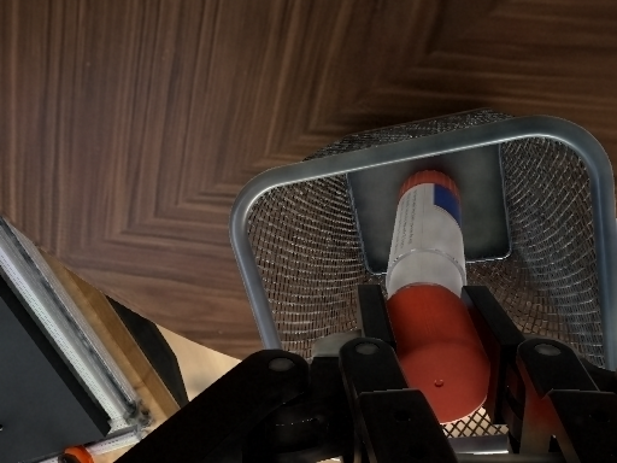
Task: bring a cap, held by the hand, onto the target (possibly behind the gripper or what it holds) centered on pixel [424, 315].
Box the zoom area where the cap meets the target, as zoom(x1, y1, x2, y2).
zoom(320, 210, 500, 390)
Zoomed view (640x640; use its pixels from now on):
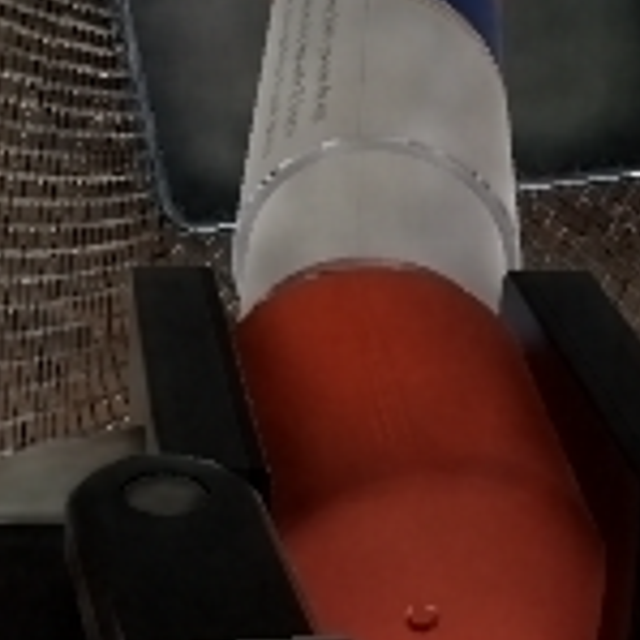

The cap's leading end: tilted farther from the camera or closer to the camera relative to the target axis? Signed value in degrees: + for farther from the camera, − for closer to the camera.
1

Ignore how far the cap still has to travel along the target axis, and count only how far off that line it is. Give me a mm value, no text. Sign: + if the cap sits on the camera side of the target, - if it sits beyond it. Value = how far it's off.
1.5

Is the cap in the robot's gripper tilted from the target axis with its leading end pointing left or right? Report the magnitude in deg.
left, 10°

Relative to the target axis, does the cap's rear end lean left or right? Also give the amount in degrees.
right, 10°

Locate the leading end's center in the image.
(363, 413)

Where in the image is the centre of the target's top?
(369, 377)

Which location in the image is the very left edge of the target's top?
(229, 367)

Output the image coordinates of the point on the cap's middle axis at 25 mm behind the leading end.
(420, 612)

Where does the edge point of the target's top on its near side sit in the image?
(374, 255)

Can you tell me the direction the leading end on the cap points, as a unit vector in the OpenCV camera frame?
[0.02, -0.39, 0.92]

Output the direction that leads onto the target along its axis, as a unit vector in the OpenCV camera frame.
[0.20, -0.41, 0.89]

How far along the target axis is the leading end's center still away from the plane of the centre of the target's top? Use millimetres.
7.8 mm

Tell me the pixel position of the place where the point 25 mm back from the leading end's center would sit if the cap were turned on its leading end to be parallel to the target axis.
(355, 614)

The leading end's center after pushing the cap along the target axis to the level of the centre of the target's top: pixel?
(365, 361)
